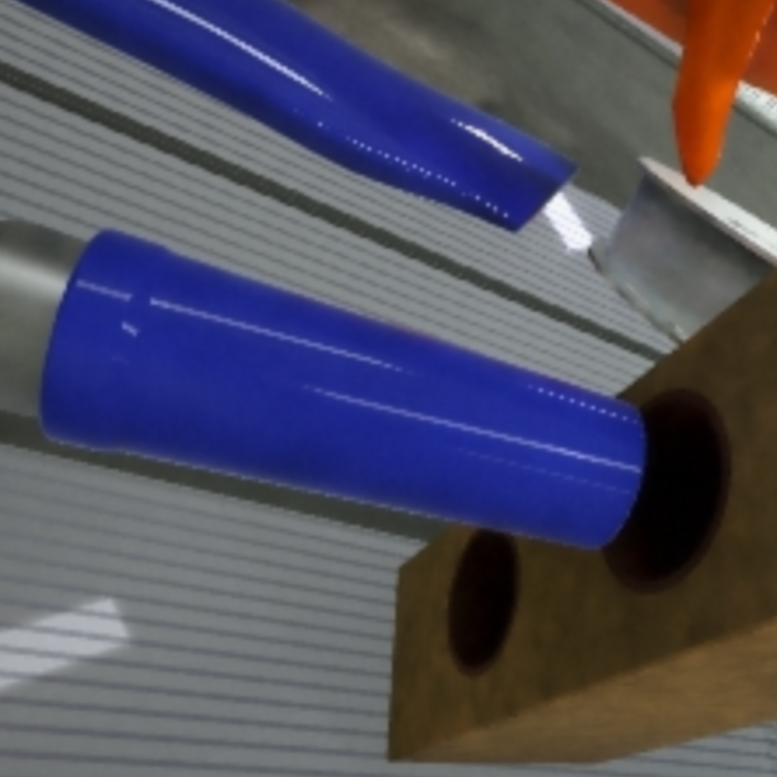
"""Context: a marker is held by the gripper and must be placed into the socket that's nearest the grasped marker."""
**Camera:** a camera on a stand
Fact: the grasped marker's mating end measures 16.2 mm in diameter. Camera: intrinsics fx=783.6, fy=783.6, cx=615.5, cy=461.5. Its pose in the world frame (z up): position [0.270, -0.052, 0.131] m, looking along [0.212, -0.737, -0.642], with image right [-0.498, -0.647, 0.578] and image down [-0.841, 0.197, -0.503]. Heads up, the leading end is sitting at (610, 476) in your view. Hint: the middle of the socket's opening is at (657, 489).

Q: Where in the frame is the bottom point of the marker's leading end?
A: (590, 549)
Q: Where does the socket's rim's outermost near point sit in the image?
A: (717, 504)
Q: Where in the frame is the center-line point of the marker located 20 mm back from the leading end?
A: (419, 425)
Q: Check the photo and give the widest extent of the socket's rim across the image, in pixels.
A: 185 px
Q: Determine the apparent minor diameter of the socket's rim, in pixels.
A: 111 px
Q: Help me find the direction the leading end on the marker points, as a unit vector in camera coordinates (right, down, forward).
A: [0.88, 0.24, 0.41]
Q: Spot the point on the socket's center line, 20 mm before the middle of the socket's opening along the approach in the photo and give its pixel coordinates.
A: (485, 444)
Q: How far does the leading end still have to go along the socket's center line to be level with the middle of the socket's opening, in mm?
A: 5 mm
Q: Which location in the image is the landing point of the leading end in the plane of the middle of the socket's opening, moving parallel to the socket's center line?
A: (645, 485)
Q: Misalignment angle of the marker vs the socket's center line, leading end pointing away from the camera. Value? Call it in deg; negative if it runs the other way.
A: -9
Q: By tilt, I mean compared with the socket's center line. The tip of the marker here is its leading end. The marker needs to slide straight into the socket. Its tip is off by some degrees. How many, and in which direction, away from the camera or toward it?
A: 9 degrees, toward the camera.
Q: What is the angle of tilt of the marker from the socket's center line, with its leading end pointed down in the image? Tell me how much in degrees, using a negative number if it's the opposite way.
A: 0
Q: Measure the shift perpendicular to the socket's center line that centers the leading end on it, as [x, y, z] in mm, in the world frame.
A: [-1.3, 0.7, 1.7]
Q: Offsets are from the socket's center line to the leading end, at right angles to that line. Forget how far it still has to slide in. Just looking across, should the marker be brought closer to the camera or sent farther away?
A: closer
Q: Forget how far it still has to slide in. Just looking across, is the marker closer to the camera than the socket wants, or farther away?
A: farther away
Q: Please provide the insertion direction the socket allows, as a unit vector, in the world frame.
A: [-0.47, -0.88, 0.00]
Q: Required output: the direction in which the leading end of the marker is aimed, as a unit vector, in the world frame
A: [-0.55, -0.82, 0.12]
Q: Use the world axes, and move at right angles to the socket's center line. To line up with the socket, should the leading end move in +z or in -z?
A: +z
